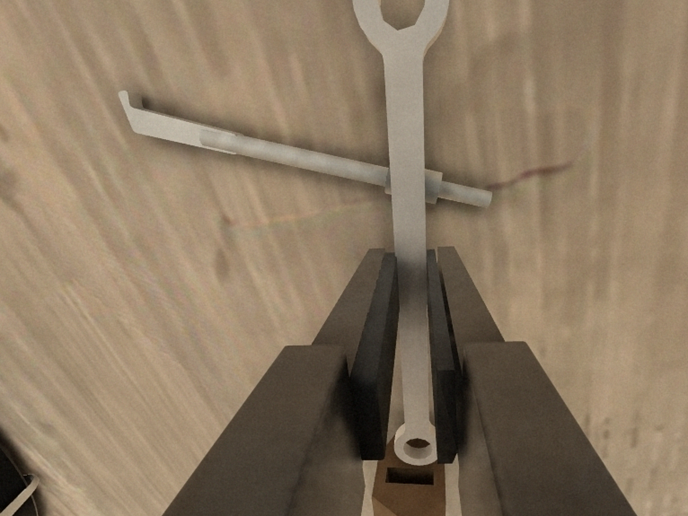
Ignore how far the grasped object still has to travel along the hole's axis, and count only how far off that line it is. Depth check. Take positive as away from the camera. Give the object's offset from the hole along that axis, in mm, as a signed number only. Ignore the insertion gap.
-1.9
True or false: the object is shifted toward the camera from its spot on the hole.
True
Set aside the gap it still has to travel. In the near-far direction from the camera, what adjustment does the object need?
Move it farther from the camera.
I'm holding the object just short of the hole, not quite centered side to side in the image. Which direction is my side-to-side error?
Rightward.
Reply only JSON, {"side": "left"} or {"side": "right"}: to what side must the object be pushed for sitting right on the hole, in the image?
{"side": "left"}
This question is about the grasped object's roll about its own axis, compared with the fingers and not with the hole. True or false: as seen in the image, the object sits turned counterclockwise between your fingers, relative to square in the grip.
False
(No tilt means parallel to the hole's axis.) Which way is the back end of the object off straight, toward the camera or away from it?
Away from the camera, by 2°.
